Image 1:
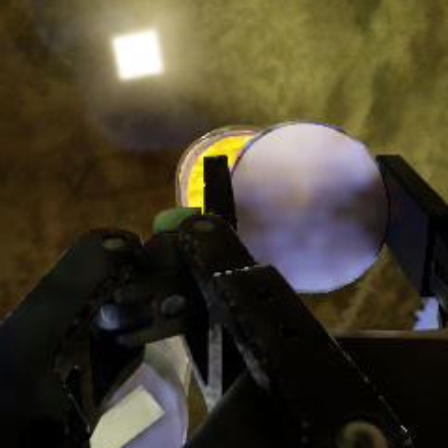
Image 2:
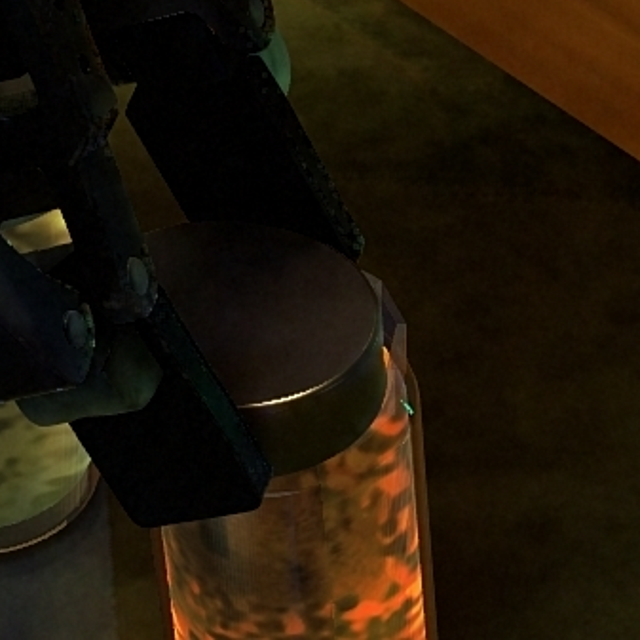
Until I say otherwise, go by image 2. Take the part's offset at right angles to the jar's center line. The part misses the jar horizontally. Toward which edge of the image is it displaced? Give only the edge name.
left
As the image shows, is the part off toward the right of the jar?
No
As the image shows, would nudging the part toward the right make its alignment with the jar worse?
No
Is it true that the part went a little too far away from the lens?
No
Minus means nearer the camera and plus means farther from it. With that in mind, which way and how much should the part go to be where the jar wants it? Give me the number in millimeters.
+13.7 mm
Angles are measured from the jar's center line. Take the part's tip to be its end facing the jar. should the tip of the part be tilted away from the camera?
yes
